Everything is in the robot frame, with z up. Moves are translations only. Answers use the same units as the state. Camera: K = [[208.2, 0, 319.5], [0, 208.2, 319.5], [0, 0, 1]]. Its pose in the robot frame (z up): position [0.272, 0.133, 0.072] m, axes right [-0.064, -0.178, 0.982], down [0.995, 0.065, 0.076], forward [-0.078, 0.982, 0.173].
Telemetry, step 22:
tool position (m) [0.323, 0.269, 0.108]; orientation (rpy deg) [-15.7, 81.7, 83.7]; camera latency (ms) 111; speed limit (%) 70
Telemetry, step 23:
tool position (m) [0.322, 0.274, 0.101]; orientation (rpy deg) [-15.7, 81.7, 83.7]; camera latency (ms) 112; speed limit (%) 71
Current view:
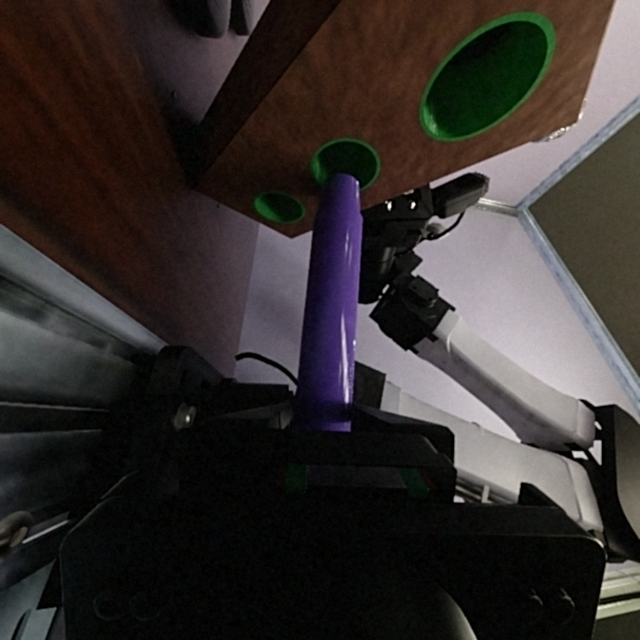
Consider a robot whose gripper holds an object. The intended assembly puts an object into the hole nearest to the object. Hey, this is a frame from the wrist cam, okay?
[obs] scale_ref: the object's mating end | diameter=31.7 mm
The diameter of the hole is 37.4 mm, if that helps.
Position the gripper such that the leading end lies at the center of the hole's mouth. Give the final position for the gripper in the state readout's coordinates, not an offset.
[0.321, 0.262, 0.100]
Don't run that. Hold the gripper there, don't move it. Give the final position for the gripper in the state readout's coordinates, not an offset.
[0.322, 0.274, 0.101]
